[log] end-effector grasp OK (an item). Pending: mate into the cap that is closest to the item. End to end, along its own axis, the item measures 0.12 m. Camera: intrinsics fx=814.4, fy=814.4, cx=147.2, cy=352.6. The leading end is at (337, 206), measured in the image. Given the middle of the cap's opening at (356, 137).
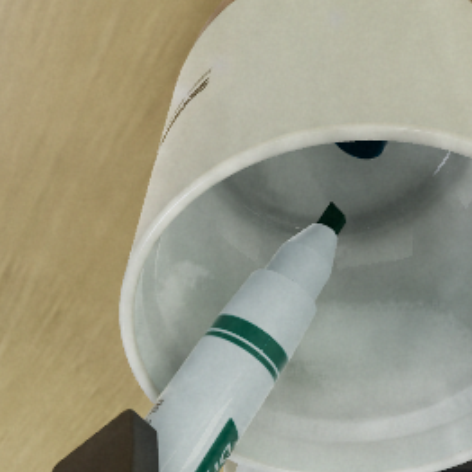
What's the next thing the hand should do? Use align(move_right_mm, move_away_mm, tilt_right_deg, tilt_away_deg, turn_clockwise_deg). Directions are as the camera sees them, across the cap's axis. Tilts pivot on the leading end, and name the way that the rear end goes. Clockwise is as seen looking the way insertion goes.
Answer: align(-5.0, 4.8, 1, -2, 0)

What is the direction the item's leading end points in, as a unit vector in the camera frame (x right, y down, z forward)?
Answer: [0.56, -0.78, 0.28]

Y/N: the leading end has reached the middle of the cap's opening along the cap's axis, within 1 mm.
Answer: No

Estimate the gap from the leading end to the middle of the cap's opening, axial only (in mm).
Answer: 21.6 mm

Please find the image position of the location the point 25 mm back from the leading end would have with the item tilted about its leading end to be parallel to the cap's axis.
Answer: (281, 293)

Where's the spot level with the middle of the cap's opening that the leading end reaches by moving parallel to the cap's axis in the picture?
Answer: (382, 136)
